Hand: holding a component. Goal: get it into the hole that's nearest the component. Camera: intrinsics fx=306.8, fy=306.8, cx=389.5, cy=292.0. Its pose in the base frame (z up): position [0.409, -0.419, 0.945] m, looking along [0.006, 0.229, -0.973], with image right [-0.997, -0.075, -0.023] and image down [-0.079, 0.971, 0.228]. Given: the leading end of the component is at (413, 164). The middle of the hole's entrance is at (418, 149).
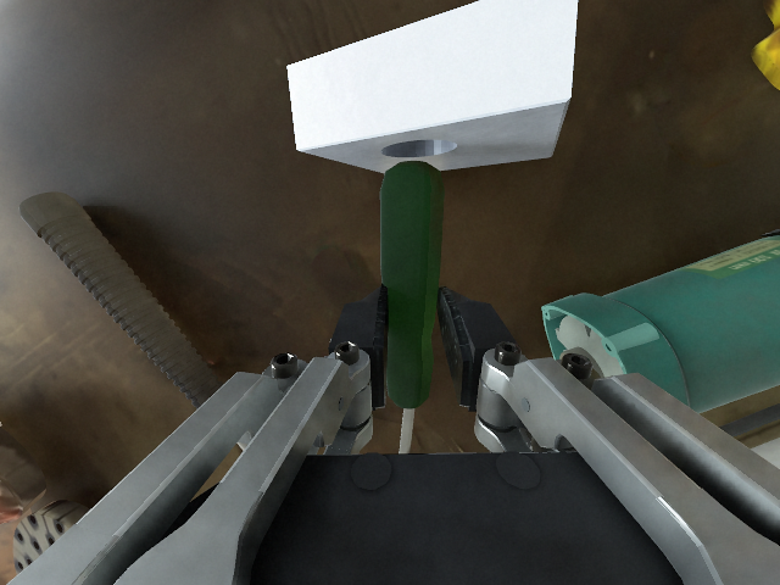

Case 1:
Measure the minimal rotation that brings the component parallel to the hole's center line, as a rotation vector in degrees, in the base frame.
[-3, 0, 5]
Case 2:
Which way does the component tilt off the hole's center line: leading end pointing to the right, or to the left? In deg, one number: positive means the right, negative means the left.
4.5
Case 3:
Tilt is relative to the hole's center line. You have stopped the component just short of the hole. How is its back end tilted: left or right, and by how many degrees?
Left, 4.5°
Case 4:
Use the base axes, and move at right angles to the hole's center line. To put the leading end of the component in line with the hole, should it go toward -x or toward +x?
-x
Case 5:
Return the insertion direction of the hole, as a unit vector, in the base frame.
[0.13, -0.99, 0.00]
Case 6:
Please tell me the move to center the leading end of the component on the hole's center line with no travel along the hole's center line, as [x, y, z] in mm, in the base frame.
[-1.9, -0.2, 0.6]
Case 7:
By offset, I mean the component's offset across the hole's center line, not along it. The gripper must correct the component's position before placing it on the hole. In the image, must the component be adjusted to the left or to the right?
To the right
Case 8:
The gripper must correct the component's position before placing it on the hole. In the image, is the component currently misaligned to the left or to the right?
To the left
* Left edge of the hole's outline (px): (380, 152)
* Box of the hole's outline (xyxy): [380, 139, 457, 157]
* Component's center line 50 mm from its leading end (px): (408, 293)
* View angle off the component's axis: 77.8°
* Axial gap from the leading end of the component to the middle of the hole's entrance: 0.48 cm
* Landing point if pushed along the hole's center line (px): (413, 150)
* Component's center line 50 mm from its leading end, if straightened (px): (418, 292)
